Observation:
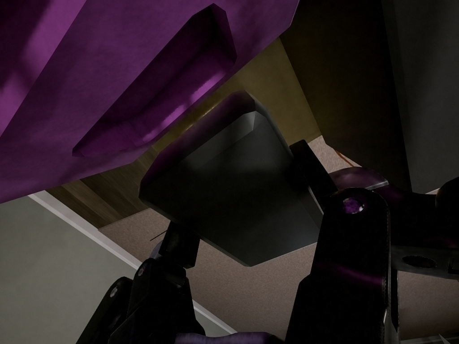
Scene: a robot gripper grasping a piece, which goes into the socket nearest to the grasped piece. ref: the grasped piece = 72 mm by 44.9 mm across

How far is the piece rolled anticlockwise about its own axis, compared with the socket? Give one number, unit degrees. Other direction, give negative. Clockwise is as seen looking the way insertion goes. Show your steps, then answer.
Across its leading end, its midline runs from (147, 167) to (241, 92)
Matched to the socket, that would run from (147, 168) to (241, 91)
So it's rolled about 1° anticlockwise
Final answer: 1
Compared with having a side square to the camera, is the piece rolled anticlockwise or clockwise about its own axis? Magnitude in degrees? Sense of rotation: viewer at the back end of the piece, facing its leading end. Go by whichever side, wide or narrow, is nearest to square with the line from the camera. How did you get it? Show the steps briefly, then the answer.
Across its leading end, its midline runs from (147, 167) to (241, 92)
Square to the camera, that would run from (141, 178) to (234, 91)
So it's rolled about 22° anticlockwise
Final answer: Anticlockwise, 22°
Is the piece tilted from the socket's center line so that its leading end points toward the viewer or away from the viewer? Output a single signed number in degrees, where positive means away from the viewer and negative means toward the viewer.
-20
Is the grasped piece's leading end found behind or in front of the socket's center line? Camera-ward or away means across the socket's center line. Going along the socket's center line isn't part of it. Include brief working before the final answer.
Leading end at (188, 134), socket at (164, 104)
Gap along the axis ≈ 14.8 mm
Pushed straight in, it lands at (169, 108)
Its miss has a component of 6.6 px away from the viewer
Scale that way ≈ 0.91 px/mm
Offset = 6.6 / 0.91 = 7.3 mm
Final answer: Behind
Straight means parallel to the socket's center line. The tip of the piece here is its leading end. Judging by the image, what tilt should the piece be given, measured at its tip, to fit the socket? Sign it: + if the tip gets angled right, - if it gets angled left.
8°
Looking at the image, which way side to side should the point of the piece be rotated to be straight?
Right
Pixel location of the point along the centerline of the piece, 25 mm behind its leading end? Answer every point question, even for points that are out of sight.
(220, 167)
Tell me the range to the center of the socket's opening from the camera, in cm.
7.8 cm
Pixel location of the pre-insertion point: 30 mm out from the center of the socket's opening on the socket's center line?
(206, 160)
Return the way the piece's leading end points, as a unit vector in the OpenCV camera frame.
[-0.59, -0.64, -0.49]
